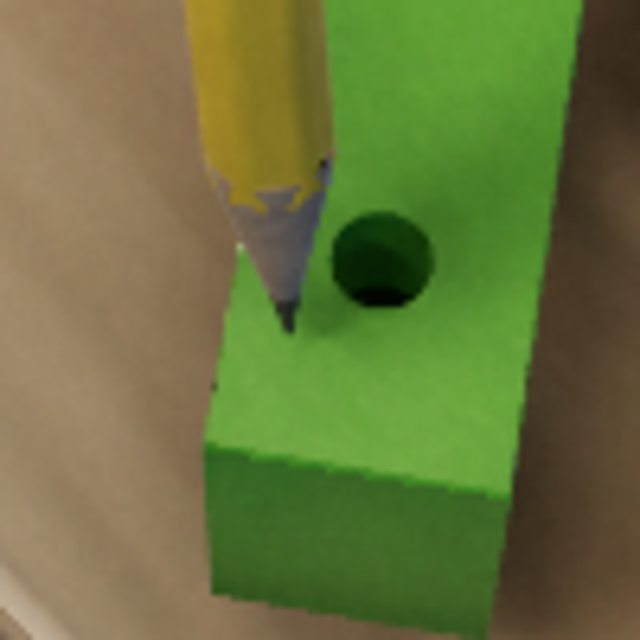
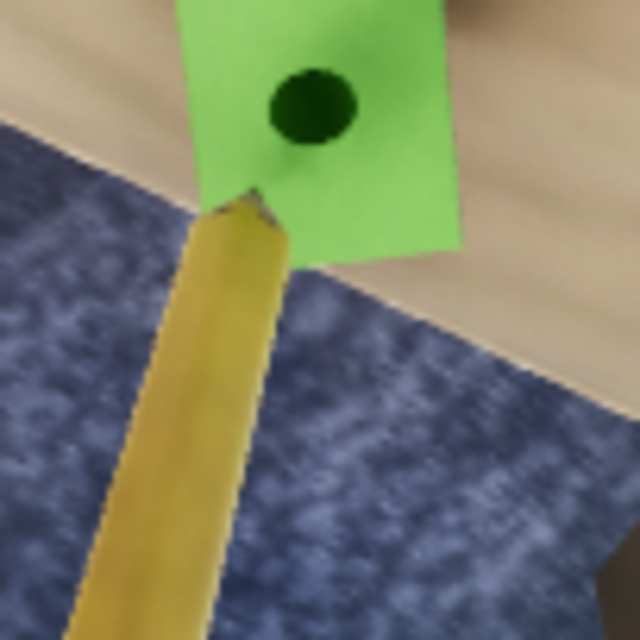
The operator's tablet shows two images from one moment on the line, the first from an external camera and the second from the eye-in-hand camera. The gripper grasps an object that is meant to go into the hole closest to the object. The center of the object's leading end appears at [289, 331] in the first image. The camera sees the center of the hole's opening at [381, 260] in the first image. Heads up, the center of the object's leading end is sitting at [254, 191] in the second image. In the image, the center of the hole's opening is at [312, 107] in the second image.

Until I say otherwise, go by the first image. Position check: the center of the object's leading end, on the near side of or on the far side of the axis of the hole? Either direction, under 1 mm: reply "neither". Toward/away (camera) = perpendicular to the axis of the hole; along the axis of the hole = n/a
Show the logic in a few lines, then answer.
The first image: leading end at [289, 331], hole at [381, 260]
The second image: leading end at [254, 191], hole at [312, 107]
Let g be the gap along the axis, d the offset away from the first image's camera, and s the offset to the right in the first image
s ≈ -5.4 mm
In the first image it looks -4.6 mm out along the axis: 0.37 g + 0.93 d + 0.03 s = -4.6
In the second image it looks 5.2 mm out along the axis: 0.51 g - 0.86 d - 0.07 s = 5.2
Solving: g = 0.8 mm, d = -5.1 mm
=> Near side
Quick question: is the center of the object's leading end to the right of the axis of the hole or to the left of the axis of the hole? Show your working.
Leading end at [289, 331], hole at [381, 260]
Gap along the axis ≈ 0.9 mm
Pushed straight in, it lands at [289, 336]
Its miss has a component of 90.3 px left
Scale that way ≈ 16.69 px/mm
Offset = 90.3 / 16.69 = 5.4 mm
=> Left
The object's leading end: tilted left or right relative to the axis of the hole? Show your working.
Leading end at [289, 331]
20 mm back along its center line: [265, 112]
If it were straight, that would be at [289, 203]
The difference has a component of 27.5 px left
At about 18.12 px/mm, that's 27.5 / 18.12 = 1.5 mm
Its tail end leans asin(1.5 / 20) = 4° that way, so its leading end points right
=> Right
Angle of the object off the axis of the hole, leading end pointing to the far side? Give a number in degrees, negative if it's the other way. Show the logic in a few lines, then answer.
If it were straight, the object would be seen about 20° from end-on
It's seen about 38° from end-on
Its tail end leans 38 - 20 = 18° to the far side, so its leading end points to the near side
=> -18
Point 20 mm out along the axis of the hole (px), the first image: [390, 128]
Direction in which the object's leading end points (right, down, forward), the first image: [0.11, 0.66, 0.74]
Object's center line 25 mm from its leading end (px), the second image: [227, 293]
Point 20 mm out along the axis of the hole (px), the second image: [337, 258]
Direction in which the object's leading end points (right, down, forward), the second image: [0.16, -0.29, 0.94]
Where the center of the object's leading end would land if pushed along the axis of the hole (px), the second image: [254, 184]
